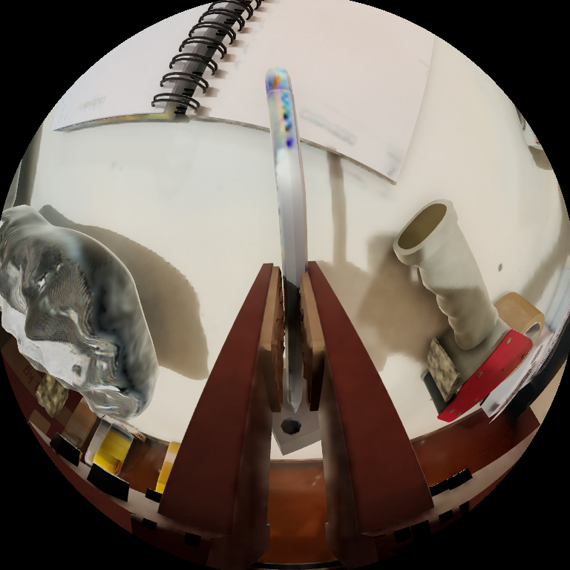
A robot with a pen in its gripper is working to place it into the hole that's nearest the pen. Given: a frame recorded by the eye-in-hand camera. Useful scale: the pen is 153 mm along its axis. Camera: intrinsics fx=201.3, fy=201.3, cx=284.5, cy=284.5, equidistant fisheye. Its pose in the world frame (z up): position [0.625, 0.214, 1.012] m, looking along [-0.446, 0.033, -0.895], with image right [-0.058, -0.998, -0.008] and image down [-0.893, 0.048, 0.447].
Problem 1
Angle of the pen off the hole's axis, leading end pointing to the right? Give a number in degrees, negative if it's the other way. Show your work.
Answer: Leading end at [295, 412]
50 mm back along its center line: [292, 356]
If it were straight, that would be at [292, 357]
The difference has a component of 0.5 px to the right
At about 2.43 px/mm, that's 0.5 / 2.43 = 0.2 mm
Its rear end leans asin(0.2 / 50) = 0° that way
Answer: 0

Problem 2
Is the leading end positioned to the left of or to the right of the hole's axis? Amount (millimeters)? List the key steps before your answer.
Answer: Leading end at [295, 412], hole at [291, 425]
Gap along the axis ≈ 1.0 mm
Pushed straight in, it lands at [295, 412]
Its miss has a component of 4.9 px to the right
Scale that way ≈ 1.74 px/mm
Offset = 4.9 / 1.74 = 2.8 mm
Answer: 2.8 mm right

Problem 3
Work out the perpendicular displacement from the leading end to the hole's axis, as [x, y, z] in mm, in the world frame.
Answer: [0.0, 2.5, 8.7]

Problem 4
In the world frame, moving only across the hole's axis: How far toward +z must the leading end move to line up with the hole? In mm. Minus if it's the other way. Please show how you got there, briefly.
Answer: Move to the right ≈ -2.8 mm, along [0.00, -1.00, -0.04]
Move away from the viewer ≈ -8.6 mm, along [0.00, 0.04, -1.00]
z: -2.8 × -0.04 + -8.6 × -1.0 = 8.7 mm
Answer: 8.7

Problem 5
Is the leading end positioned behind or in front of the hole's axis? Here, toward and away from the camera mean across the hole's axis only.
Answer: behind
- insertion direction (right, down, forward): [0.06, 0.89, 0.45]
